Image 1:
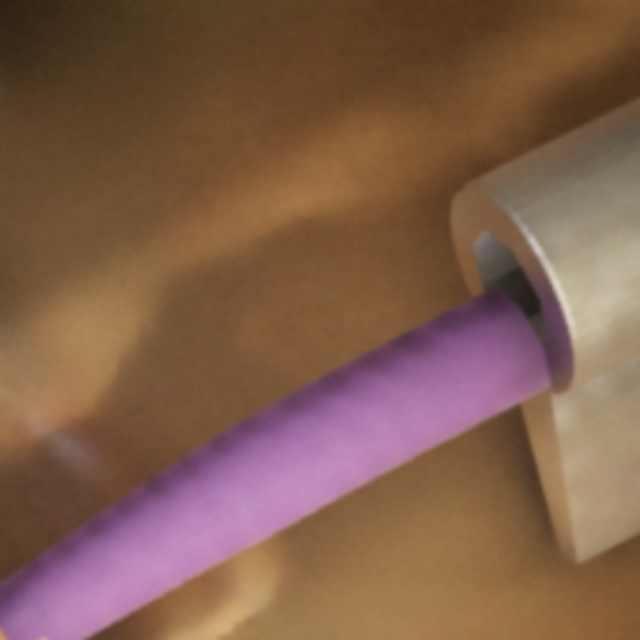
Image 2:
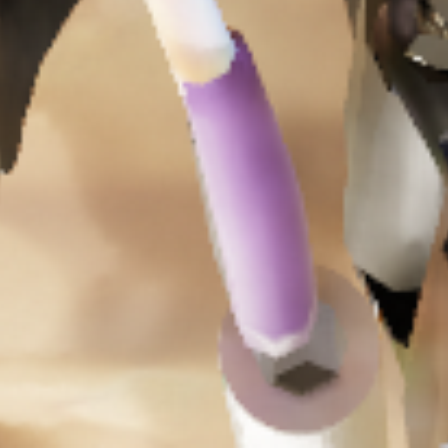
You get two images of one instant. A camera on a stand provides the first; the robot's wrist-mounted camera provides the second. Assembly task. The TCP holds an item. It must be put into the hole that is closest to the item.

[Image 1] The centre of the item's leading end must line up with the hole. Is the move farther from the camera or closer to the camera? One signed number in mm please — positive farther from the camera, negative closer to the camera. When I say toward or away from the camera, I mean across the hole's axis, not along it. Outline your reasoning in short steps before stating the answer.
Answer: Image 1: leading end at [518, 339], hole at [509, 292]
Image 2: leading end at [276, 312], hole at [299, 343]
Let g be the gap along the axis, d the offset away from image 1's camera, and s the offset downward in image 1
s ≈ 5.0 mm
In image 1 it looks 1.3 mm out along the axis: 0.95 g + 0.32 d - 0.01 s = 1.3
In image 2 it looks 4.5 mm out along the axis: 0.42 g + 0.75 d + 0.51 s = 4.5
Solving: g = 0.7 mm, d = 2.2 mm
So: -2.2
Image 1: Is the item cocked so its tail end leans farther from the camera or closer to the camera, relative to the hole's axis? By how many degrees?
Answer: 0 degrees
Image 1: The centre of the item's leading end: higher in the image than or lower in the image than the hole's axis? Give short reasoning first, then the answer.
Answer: Leading end at [518, 339], hole at [509, 292]
Gap along the axis ≈ 0.7 mm
Pushed straight in, it lands at [524, 336]
Its miss has a component of 46.4 px down in the image
Scale that way ≈ 9.32 px/mm
Offset = 46.4 / 9.32 = 5.0 mm
So: Lower
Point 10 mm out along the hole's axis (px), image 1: [426, 334]
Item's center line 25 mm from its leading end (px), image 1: [314, 445]
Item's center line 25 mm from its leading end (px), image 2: [261, 223]
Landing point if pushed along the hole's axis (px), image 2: [276, 314]
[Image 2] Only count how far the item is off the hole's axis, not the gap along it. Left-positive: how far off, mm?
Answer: 2.8 mm
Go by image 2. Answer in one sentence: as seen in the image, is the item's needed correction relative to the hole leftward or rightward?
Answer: Its needed correction is rightward.
